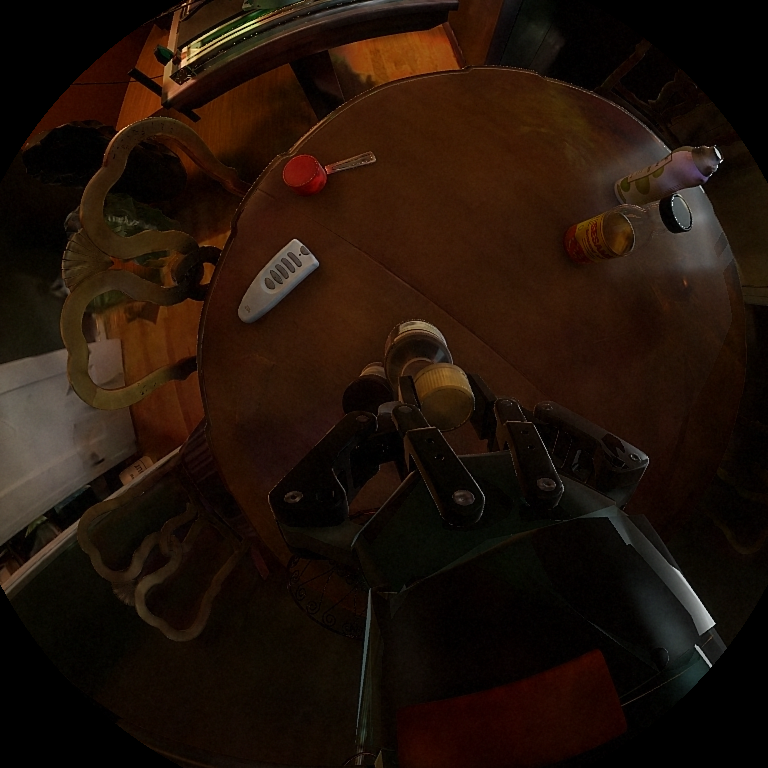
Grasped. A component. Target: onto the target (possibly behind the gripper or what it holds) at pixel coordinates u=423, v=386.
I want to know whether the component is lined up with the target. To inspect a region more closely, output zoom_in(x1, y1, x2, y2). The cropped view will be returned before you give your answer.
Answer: zoom_in(380, 330, 500, 450)
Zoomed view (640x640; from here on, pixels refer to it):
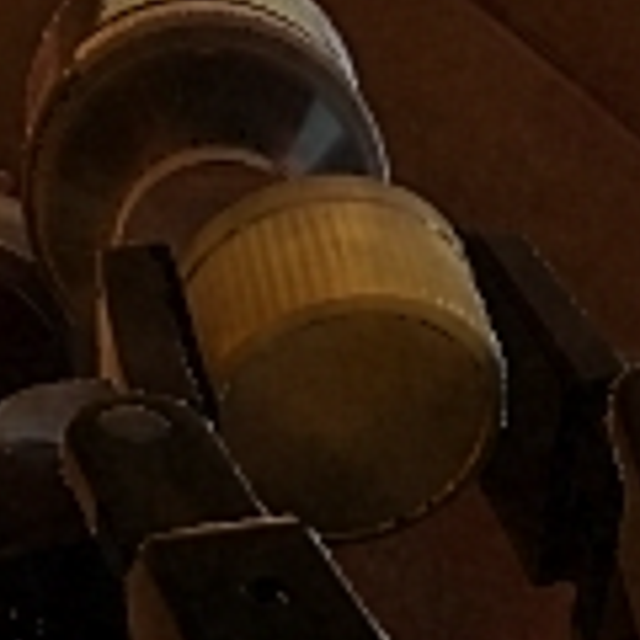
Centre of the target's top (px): (234, 301)
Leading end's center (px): (317, 310)
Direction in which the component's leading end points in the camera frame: [-0.01, -0.58, 0.81]
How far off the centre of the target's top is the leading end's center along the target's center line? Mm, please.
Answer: Hard to tell from nearly end-on: roughly 4 to 24 mm. A side view would help.
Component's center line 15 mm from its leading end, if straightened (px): (333, 349)
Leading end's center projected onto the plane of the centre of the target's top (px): (305, 280)
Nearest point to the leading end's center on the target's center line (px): (241, 332)
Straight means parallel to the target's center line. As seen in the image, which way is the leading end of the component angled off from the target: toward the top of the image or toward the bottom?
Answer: top
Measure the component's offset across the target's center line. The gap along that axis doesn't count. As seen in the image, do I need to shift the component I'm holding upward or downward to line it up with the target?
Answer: downward
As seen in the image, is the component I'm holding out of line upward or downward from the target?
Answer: upward
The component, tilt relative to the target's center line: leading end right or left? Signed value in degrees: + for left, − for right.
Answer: 4
